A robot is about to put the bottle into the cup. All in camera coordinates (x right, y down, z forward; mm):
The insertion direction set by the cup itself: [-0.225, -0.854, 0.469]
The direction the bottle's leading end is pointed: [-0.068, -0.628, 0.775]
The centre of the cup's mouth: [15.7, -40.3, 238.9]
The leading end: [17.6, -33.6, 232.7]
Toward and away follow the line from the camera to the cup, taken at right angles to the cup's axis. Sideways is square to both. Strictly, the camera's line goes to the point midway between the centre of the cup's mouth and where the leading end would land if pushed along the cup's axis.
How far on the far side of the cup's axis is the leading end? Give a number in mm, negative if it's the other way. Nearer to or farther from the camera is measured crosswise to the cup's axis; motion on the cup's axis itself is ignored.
-2.1
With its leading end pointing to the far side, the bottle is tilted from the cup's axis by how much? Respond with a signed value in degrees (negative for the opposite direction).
24
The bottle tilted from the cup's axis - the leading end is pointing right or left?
right
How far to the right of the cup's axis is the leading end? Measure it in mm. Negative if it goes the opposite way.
0.4
